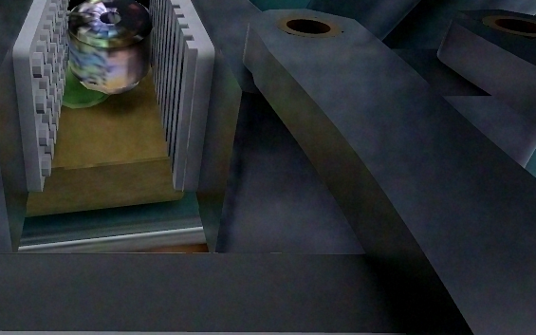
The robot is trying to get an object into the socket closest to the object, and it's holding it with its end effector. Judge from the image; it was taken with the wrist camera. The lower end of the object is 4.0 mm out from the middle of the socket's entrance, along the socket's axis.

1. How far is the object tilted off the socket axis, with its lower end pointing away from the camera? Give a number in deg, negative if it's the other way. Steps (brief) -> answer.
Lower end at (109,77)
10 mm back along its center line: (109,42)
If it were straight, that would be at (113,51)
The difference has a component of 9.6 px further from the camera
At about 3.65 px/mm, that's 9.6 / 3.65 = 2.6 mm
Its top leans asin(2.6 / 10) = 15° that way, so its lower end points nearer to the camera
Answer: -15
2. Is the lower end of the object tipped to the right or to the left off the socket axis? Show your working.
Lower end at (109,77)
10 mm back along its center line: (109,42)
If it were straight, that would be at (113,51)
The difference has a component of 4.4 px to the left
At about 4.52 px/mm, that's 4.4 / 4.52 = 1.0 mm
Its top leans asin(1.0 / 10) = 6° that way, so its lower end points to the right
Answer: Right
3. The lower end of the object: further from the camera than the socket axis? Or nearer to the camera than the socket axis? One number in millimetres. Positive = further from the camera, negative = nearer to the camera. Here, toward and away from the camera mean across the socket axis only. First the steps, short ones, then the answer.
Lower end at (109,77), socket at (75,67)
Gap along the axis ≈ 4.0 mm
Pushed straight in, it lands at (108,86)
Its miss has a component of 14.6 px nearer to the camera
Scale that way ≈ 3.39 px/mm
Offset = 14.6 / 3.39 = 4.3 mm
Answer: -4.3
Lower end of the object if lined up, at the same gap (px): (75,58)
